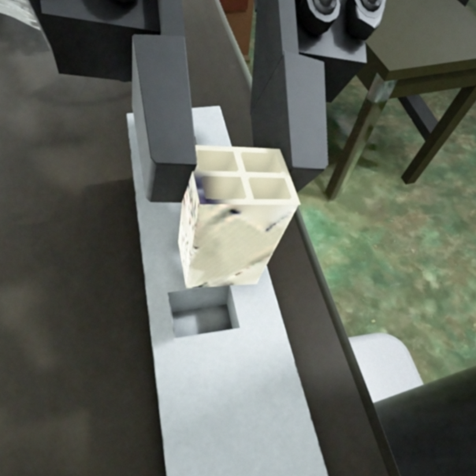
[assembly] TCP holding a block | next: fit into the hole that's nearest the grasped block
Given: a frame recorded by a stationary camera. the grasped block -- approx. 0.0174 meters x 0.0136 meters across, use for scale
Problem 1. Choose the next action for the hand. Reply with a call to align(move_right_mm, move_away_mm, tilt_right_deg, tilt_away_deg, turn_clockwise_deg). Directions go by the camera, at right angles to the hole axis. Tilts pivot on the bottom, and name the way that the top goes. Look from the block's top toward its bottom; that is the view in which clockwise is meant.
align(-3.5, -5.9, -8, -1, 0)

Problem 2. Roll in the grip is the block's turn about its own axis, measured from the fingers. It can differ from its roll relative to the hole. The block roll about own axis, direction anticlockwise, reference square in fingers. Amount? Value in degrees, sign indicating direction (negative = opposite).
-1

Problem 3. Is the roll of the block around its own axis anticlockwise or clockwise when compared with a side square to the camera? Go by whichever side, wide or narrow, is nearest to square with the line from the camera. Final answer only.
Anticlockwise
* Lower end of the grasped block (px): (217, 262)
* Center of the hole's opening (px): (203, 309)
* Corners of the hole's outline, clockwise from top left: (167, 292), (229, 283), (240, 328), (174, 338)
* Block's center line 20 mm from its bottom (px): (237, 193)
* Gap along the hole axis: 13.8 mm
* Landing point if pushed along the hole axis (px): (215, 292)
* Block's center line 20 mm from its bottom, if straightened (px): (222, 193)
